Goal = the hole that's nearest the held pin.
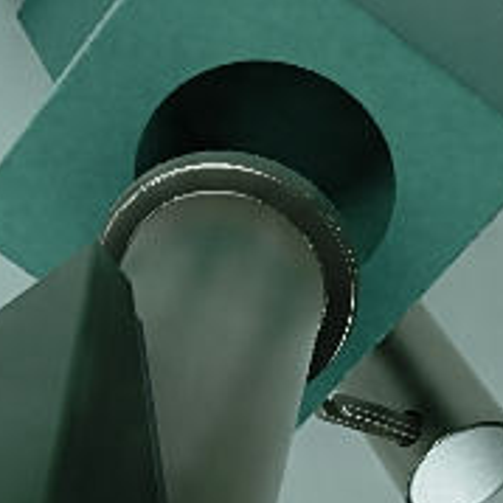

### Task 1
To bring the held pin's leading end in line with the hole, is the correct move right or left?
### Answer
right
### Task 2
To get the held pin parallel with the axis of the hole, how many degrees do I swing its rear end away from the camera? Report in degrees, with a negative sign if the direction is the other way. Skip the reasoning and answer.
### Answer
1.0
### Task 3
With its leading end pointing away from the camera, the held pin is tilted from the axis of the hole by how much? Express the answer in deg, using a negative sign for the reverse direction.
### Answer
1.0
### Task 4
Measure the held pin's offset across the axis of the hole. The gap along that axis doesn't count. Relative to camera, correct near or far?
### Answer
Near
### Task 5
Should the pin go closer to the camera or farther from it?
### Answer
Closer
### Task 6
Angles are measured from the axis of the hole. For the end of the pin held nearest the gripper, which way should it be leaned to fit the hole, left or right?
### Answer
right
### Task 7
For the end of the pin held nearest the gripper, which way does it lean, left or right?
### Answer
left
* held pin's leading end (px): (228, 272)
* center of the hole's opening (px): (263, 184)
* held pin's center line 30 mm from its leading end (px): (168, 432)
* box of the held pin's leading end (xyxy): [99, 149, 360, 388]
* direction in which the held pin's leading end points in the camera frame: [0.16, -0.35, 0.92]
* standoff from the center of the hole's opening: 16.6 mm
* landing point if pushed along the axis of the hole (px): (249, 202)
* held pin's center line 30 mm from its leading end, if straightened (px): (177, 440)
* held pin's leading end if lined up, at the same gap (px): (243, 253)
